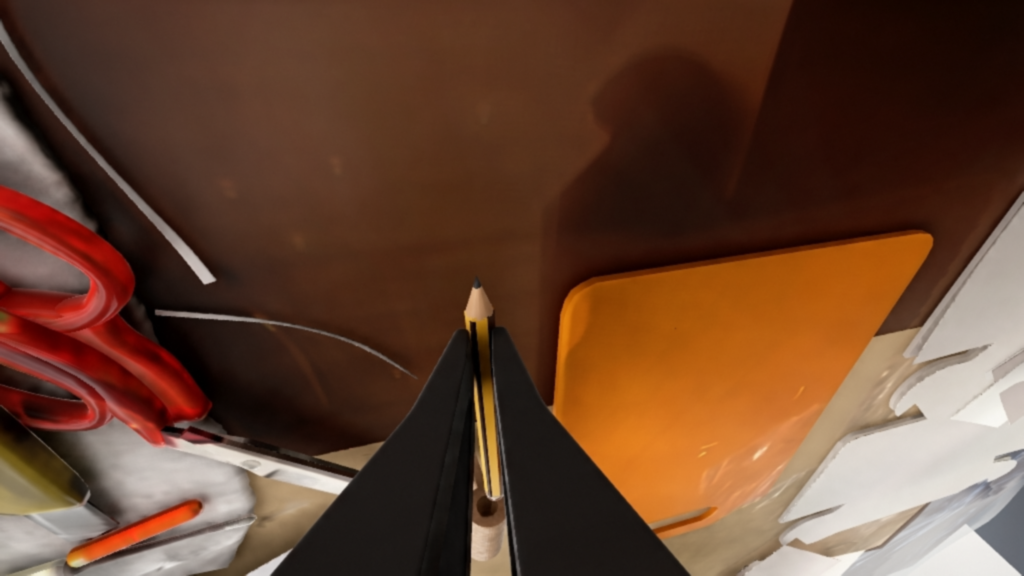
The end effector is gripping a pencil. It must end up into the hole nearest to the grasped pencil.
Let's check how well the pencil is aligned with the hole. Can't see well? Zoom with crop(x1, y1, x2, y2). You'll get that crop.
crop(420, 430, 540, 550)
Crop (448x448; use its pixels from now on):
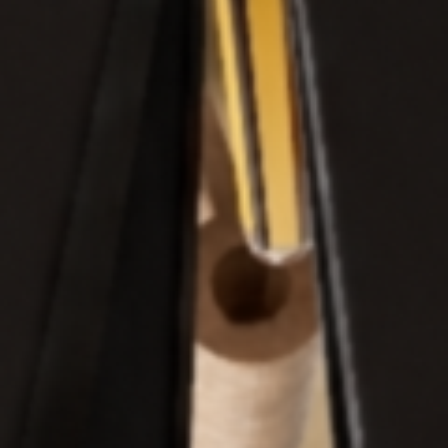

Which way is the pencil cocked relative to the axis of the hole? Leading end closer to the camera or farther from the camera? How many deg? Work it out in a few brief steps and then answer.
Leading end at (280, 236)
30 mm back along its center line: (265, 56)
If it were straight, that would be at (309, 34)
The difference has a component of 25.7 px closer to the camera
At about 10.42 px/mm, that's 25.7 / 10.42 = 2.5 mm
Its back end leans asin(2.5 / 30) = 5° that way, so its leading end points farther from the camera
Answer: 5° farther

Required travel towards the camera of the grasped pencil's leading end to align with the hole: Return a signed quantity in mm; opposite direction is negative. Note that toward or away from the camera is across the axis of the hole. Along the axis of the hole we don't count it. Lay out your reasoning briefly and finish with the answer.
Leading end at (280, 236), hole at (251, 282)
Gap along the axis ≈ 8.6 mm
Pushed straight in, it lands at (273, 286)
Its miss has a component of 0.4 px closer to the camera
Scale that way ≈ 10.18 px/mm
Offset = 0.4 / 10.18 = 0.0 mm
Answer: 0.0

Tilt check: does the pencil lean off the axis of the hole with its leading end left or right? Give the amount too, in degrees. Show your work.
Leading end at (280, 236)
30 mm back along its center line: (265, 56)
If it were straight, that would be at (309, 34)
The difference has a component of 40.4 px left
At about 12.18 px/mm, that's 40.4 / 12.18 = 3.3 mm
Its back end leans asin(3.3 / 30) = 6° that way, so its leading end points right
Answer: 6° right

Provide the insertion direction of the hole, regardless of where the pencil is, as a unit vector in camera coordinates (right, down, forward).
[-0.10, 0.82, 0.56]

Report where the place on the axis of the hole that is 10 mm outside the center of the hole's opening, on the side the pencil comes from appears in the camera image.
(258, 224)

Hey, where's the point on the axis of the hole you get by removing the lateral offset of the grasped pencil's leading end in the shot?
(257, 232)
